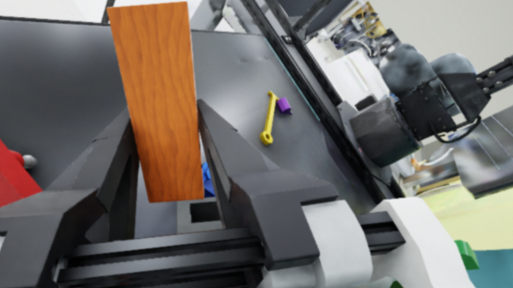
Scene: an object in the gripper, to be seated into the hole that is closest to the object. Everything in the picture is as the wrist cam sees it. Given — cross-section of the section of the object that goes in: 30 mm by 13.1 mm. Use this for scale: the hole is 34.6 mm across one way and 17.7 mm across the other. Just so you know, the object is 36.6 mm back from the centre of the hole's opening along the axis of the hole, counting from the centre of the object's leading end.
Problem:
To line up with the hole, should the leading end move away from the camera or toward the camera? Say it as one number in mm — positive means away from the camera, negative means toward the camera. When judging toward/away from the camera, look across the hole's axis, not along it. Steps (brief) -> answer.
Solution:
Leading end at (177, 197), hole at (213, 210)
Gap along the axis ≈ 36.6 mm
Pushed straight in, it lands at (183, 232)
Its miss has a component of 19.2 px toward the camera
Scale that way ≈ 1.18 px/mm
Offset = 19.2 / 1.18 = 16.3 mm
So: 16.3
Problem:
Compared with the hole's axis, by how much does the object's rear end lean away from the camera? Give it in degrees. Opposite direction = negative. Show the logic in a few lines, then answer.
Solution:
If it were straight, the object would be seen about 42° from end-on
It's seen about 63° from end-on
Its rear end leans 63 - 42 = 21° away from the camera, so its leading end points toward the camera
So: 21
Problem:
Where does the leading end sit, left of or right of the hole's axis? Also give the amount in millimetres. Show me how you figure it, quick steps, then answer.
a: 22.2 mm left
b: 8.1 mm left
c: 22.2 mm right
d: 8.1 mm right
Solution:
Leading end at (177, 197), hole at (213, 210)
Gap along the axis ≈ 36.6 mm
Pushed straight in, it lands at (183, 232)
Its miss has a component of 31.7 px left
Scale that way ≈ 1.43 px/mm
Offset = 31.7 / 1.43 = 22.2 mm
So: a
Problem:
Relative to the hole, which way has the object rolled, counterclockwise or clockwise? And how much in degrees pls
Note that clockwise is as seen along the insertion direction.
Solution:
clockwise, 3°
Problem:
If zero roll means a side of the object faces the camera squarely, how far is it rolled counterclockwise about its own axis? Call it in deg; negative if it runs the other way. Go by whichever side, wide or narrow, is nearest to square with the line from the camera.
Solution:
-9
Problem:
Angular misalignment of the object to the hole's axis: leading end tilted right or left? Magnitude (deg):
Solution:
right, 1°
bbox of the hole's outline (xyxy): [189, 199, 239, 223]
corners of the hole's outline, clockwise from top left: (189, 203), (235, 199), (239, 218), (190, 223)
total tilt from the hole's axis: 21°
